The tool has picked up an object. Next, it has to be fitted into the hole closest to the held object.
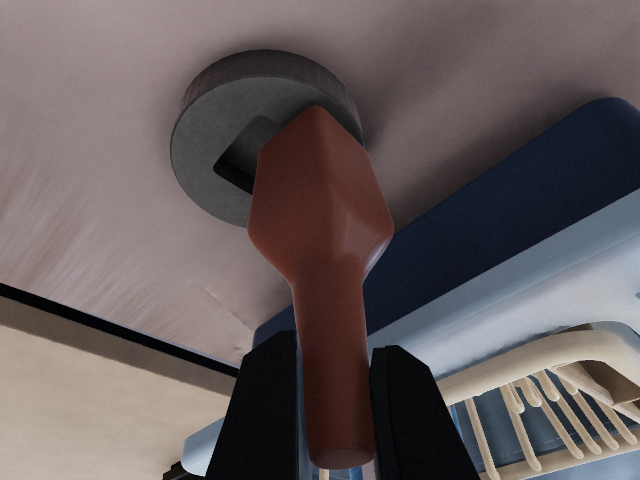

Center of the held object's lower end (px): (313, 155)
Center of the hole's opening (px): (269, 165)
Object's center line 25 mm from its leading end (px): (318, 200)
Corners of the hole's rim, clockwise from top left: (259, 110), (331, 160), (278, 210), (207, 170)
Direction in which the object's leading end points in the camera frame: [-0.06, -0.72, 0.69]
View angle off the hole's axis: 38°
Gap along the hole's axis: 0.003 m
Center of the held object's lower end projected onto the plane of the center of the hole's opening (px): (313, 150)
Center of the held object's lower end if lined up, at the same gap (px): (269, 170)
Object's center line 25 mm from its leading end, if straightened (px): (317, 201)
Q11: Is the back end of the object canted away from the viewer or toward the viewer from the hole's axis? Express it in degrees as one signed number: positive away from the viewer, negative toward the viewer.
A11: -1
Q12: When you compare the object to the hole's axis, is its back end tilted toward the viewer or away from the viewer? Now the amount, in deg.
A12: 1° toward
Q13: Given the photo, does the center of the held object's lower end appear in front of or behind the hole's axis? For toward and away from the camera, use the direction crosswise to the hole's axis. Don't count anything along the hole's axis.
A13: In front
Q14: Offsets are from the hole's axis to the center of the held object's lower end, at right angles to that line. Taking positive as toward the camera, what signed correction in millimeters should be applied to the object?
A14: -7 mm
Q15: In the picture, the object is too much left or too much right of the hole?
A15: Too much right
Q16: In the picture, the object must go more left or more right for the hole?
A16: More left
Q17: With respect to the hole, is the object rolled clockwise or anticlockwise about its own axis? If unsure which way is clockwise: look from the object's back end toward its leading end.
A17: Clockwise
